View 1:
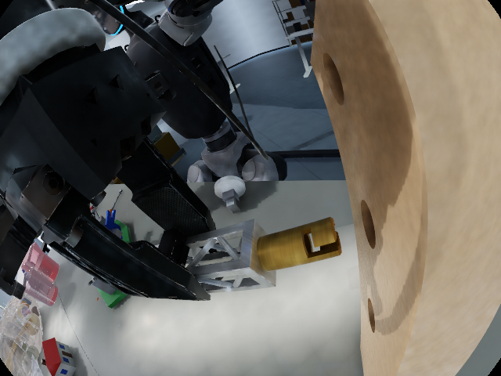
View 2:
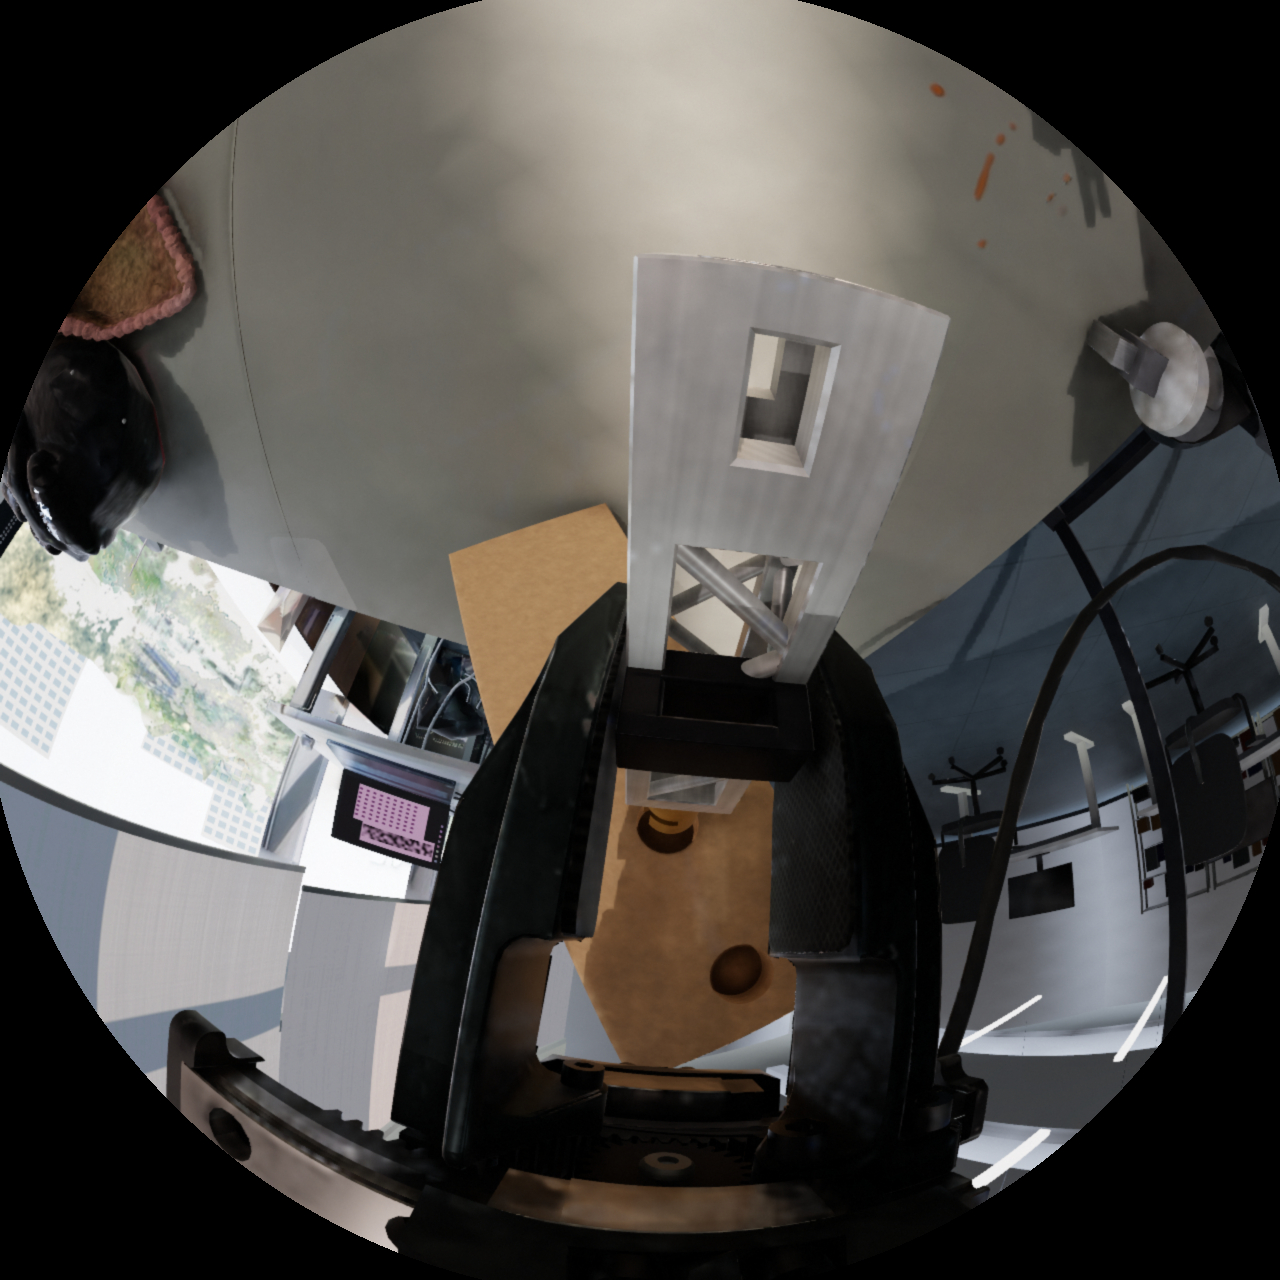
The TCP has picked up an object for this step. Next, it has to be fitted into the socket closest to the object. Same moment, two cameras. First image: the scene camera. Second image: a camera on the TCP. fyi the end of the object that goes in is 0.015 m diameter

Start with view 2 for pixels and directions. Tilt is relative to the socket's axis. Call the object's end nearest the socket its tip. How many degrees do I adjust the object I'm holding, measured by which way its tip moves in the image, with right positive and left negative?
2°
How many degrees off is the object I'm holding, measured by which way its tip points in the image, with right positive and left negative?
-2°
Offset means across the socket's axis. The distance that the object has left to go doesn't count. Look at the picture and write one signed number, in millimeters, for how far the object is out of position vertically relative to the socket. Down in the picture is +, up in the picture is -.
-2.0 mm
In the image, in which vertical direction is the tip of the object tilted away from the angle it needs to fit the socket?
Down
